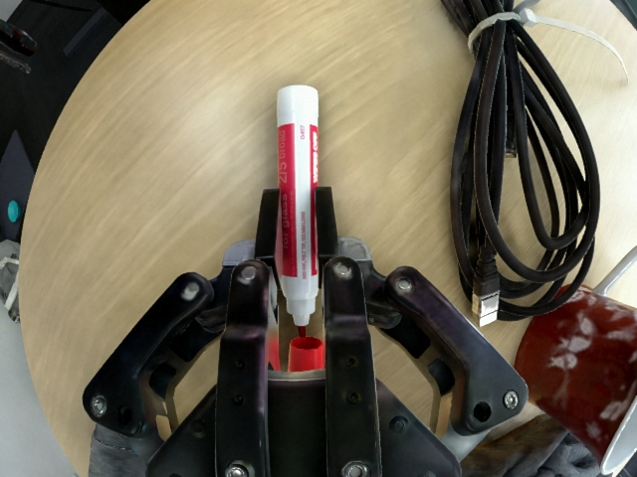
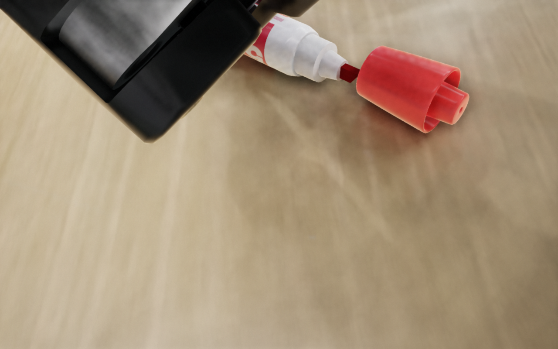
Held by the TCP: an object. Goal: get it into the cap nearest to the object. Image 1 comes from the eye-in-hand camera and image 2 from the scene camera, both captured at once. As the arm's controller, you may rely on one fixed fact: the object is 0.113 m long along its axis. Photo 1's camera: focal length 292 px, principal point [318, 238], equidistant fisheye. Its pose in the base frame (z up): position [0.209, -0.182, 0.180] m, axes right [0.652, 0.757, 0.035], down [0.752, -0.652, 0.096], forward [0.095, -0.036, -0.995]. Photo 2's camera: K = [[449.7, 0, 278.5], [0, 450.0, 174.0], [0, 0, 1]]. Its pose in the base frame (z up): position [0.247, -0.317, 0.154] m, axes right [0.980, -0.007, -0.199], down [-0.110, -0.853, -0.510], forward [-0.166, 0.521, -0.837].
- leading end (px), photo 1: [302, 336]
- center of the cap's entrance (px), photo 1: [306, 343]
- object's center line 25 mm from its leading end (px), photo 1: [300, 286]
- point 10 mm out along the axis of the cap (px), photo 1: [306, 323]
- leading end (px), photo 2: [360, 76]
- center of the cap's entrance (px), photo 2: [371, 70]
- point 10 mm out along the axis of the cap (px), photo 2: [344, 58]
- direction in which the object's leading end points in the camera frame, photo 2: [0.76, 0.47, -0.44]
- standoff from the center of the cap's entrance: 3 mm
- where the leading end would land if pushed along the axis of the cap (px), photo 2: [368, 79]
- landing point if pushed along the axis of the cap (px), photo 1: [302, 341]
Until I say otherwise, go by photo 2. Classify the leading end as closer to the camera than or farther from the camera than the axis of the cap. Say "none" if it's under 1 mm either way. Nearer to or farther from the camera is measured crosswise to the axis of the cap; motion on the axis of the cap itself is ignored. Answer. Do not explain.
none
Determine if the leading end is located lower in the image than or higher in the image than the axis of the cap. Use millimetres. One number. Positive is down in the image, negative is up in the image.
3
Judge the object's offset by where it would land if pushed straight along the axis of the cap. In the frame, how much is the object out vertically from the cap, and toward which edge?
3 mm, toward the bottom edge
